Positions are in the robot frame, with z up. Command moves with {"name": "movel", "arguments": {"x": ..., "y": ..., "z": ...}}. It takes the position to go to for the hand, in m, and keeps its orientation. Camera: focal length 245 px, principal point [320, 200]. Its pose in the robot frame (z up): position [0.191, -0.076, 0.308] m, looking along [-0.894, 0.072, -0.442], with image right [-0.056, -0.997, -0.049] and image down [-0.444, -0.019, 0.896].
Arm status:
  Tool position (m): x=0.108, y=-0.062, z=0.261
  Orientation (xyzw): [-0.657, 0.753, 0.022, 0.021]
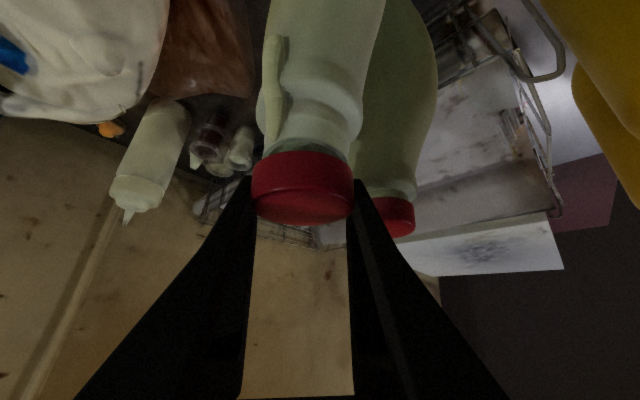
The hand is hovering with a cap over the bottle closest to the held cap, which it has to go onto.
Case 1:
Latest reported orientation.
[-0.657, 0.753, 0.022, 0.021]

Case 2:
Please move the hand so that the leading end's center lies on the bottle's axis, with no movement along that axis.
{"name": "movel", "arguments": {"x": 0.110, "y": -0.062, "z": 0.261}}

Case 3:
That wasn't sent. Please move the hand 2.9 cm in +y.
{"name": "movel", "arguments": {"x": 0.108, "y": -0.033, "z": 0.261}}
